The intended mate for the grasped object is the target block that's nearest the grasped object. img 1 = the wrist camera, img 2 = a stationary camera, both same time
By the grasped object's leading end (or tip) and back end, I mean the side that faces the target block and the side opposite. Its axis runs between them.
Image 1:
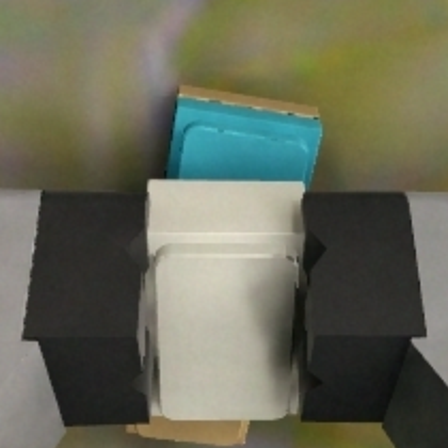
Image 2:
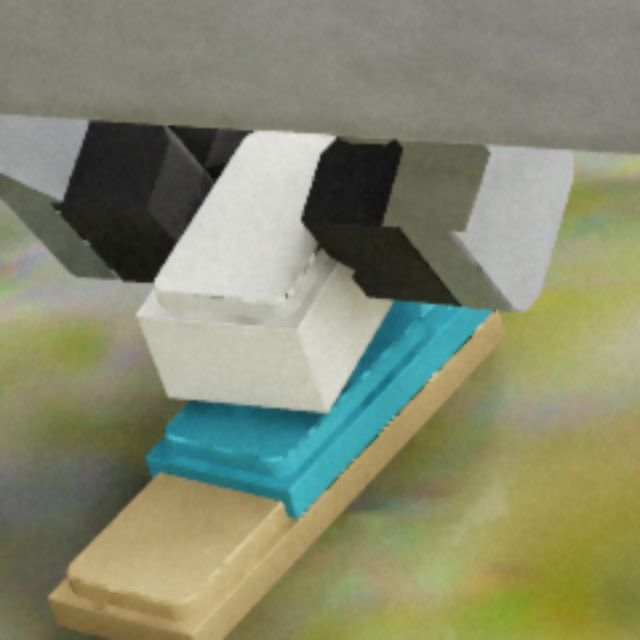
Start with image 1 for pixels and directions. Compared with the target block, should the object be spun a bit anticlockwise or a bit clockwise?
clockwise

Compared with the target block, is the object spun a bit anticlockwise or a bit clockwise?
anticlockwise

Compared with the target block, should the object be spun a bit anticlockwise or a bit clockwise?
clockwise

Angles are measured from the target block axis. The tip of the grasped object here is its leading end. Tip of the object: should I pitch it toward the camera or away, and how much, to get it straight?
Away, 5°

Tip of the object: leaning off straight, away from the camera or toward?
Toward
